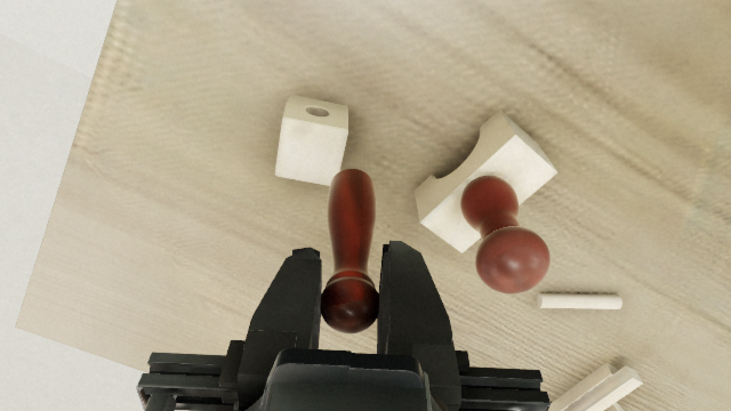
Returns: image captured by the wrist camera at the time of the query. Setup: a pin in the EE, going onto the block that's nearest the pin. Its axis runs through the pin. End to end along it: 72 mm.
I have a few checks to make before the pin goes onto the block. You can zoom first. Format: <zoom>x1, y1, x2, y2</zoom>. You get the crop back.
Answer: <zoom>200, 0, 500, 300</zoom>
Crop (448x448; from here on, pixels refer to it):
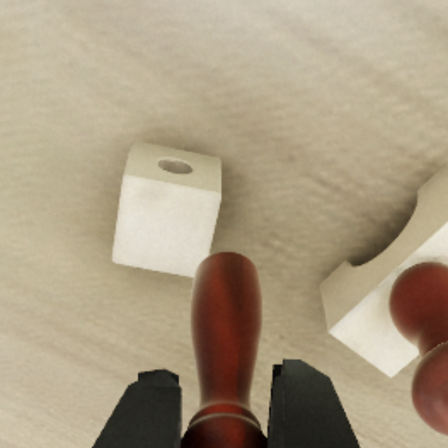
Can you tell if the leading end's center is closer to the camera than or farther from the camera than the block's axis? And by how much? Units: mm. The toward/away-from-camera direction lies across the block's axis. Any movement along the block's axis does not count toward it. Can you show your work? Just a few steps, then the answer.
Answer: Leading end at [227, 277], block at [164, 230]
Gap along the axis ≈ 19.8 mm
Pushed straight on, it lands at [228, 243]
Its miss has a component of 5.9 px farther from the camera
Scale that way ≈ 3.01 px/mm
Offset = 5.9 / 3.01 = 2.0 mm
Answer: Farther, 2.0 mm
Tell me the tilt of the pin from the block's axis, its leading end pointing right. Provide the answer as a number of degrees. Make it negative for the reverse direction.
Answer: -1
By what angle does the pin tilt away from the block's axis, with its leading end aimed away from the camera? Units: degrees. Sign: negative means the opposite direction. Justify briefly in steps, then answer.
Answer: Leading end at [227, 277]
50 mm back along its center line: [224, 407]
If it were straight, that would be at [223, 392]
The difference has a component of 15.5 px farther from the camera
At about 3.54 px/mm, that's 15.5 / 3.54 = 4.4 mm
Its rear end leans asin(4.4 / 50) = 5° that way, so its leading end points closer to the camera
Answer: -5
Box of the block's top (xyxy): [110, 175, 222, 281]
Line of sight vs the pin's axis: 35°
